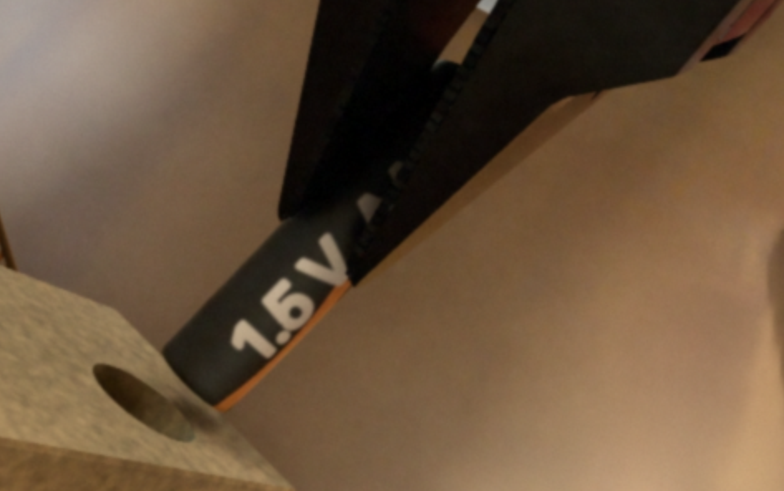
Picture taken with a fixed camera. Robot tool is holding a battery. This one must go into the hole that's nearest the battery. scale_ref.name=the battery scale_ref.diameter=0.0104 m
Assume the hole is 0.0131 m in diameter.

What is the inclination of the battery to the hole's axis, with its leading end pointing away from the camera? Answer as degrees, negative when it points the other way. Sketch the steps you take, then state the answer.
If it were straight, the battery would be seen about 77° from end-on
It's seen about 80° from end-on
Its back end leans 80 - 77 = 3° away from the camera, so its leading end points towards the camera
So: -3

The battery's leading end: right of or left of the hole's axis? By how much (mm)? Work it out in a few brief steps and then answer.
Leading end at [190, 383], hole at [143, 401]
Gap along the axis ≈ 2.9 mm
Pushed straight in, it lands at [175, 404]
Its miss has a component of 27.2 px right
Scale that way ≈ 9.17 px/mm
Offset = 27.2 / 9.17 = 3.0 mm
So: Right, 3.0 mm

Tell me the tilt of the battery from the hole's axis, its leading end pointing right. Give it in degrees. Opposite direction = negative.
-8

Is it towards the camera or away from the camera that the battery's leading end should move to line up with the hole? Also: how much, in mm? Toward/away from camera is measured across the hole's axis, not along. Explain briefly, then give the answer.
Leading end at [190, 383], hole at [143, 401]
Gap along the axis ≈ 2.9 mm
Pushed straight in, it lands at [175, 404]
Its miss has a component of 16.9 px away from the camera
Scale that way ≈ 2.45 px/mm
Offset = 16.9 / 2.45 = 6.9 mm
So: Towards, 6.9 mm

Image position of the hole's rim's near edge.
[132, 416]

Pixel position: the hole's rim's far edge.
[154, 389]

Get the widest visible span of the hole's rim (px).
124 px

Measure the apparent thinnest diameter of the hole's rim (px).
35 px

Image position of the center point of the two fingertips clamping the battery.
[317, 265]

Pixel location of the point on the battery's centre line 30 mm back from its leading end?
[382, 187]

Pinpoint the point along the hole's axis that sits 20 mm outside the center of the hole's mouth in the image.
[254, 247]

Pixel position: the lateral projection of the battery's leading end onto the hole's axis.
[159, 379]
